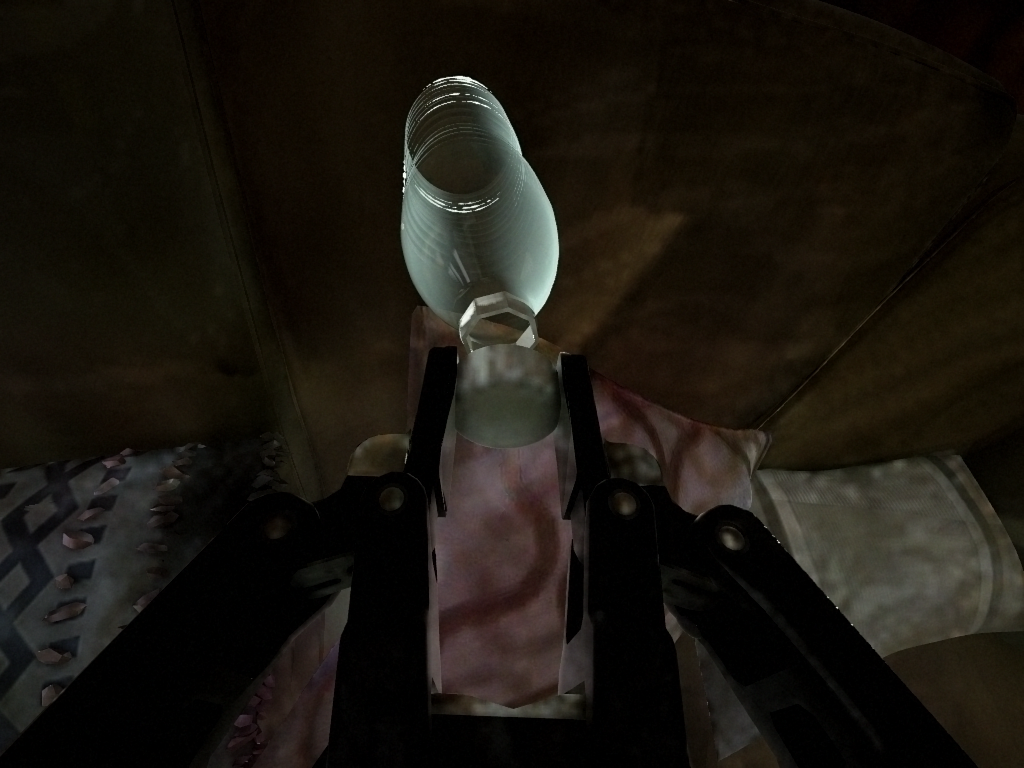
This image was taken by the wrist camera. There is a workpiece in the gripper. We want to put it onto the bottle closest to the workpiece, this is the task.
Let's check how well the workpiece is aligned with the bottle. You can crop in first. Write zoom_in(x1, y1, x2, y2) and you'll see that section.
zoom_in(380, 250, 580, 450)
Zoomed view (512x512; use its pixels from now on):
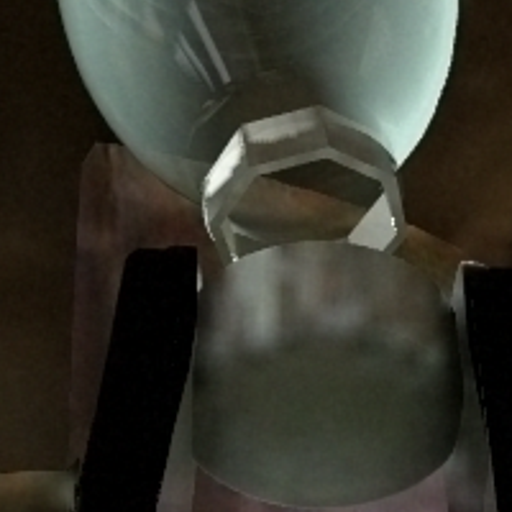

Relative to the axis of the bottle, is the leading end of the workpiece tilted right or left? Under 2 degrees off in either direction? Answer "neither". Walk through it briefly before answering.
Leading end at [320, 343]
10 mm back along its center line: [320, 415]
If it were straight, that would be at [333, 415]
The difference has a component of 13.0 px left
At about 9.96 px/mm, that's 13.0 / 9.96 = 1.3 mm
Its back end leans asin(1.3 / 10) = 7° that way, so its leading end points right
Answer: right

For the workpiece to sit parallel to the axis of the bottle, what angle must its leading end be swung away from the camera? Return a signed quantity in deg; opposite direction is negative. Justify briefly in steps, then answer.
Leading end at [320, 343]
10 mm back along its center line: [320, 415]
If it were straight, that would be at [333, 415]
The difference has a component of 1.5 px closer to the camera
At about 6.25 px/mm, that's 1.5 / 6.25 = 0.2 mm
Its back end leans asin(0.2 / 10) = 1° that way, so its leading end points farther from the camera
Answer: -1

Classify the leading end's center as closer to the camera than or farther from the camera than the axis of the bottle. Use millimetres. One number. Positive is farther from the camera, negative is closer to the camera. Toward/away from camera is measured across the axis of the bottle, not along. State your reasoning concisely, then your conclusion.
Leading end at [320, 343], bottle at [310, 230]
Gap along the axis ≈ 20.6 mm
Pushed straight on, it lands at [297, 218]
Its miss has a component of 14.2 px closer to the camera
Scale that way ≈ 6.3 px/mm
Offset = 14.2 / 6.3 = 2.3 mm
Answer: -2.3

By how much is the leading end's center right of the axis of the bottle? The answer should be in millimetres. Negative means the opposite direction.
-1.3

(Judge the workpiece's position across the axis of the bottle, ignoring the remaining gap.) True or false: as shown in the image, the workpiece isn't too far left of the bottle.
False
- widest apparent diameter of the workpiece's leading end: 278 px
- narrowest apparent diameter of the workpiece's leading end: 191 px
